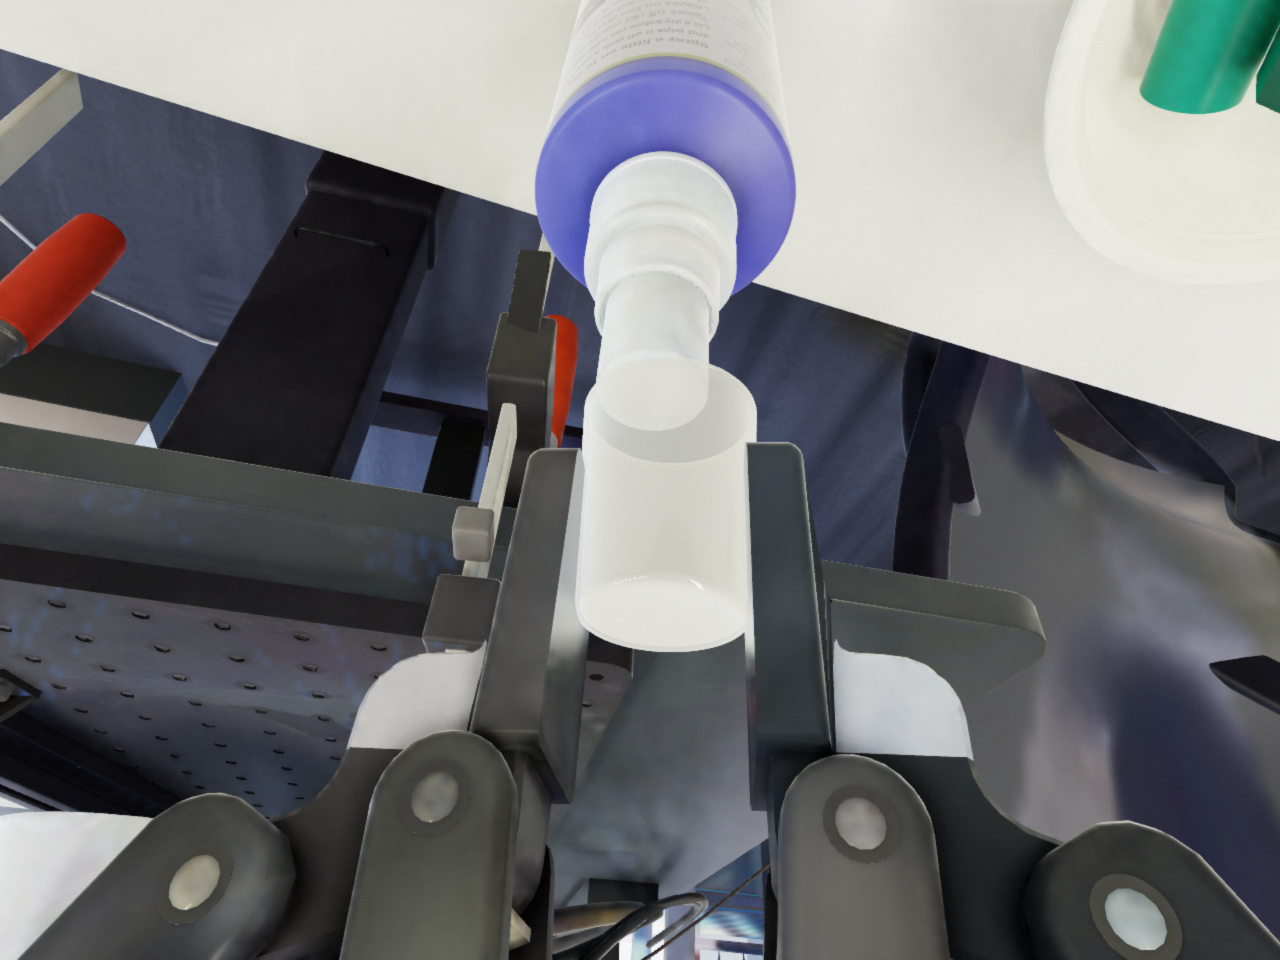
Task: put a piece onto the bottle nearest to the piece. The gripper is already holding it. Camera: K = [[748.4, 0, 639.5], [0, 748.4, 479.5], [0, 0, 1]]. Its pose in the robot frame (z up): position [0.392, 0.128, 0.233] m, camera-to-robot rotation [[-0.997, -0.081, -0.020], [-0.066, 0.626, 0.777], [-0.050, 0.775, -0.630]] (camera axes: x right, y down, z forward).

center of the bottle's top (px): (651, 394)
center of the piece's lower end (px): (670, 416)
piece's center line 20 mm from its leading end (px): (665, 537)
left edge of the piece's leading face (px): (584, 412)
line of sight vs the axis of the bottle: 44°
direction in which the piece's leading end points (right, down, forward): [0.05, -0.83, 0.56]
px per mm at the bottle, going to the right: 6.6
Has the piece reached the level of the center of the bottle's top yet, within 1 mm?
no
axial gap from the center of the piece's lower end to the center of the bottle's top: 7.1 mm
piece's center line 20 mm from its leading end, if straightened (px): (666, 530)
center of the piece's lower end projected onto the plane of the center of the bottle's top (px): (671, 381)
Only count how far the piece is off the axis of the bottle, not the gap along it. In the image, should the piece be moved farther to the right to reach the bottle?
No
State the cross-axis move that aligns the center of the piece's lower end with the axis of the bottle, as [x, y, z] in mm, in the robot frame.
[2.7, 3.1, 0.0]
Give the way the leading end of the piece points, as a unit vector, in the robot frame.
[0.01, -0.09, -1.00]
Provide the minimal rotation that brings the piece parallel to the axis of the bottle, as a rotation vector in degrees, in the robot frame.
[5, 0, 0]
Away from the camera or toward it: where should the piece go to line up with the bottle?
Away from it
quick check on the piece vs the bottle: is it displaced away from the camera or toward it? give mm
toward the camera, 2.9 mm
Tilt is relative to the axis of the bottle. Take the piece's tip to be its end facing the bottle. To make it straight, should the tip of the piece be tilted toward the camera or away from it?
The tip should be tilted 5° away from the camera.
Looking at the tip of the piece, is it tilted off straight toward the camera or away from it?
Toward
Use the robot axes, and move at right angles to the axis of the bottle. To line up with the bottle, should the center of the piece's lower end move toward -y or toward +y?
+y
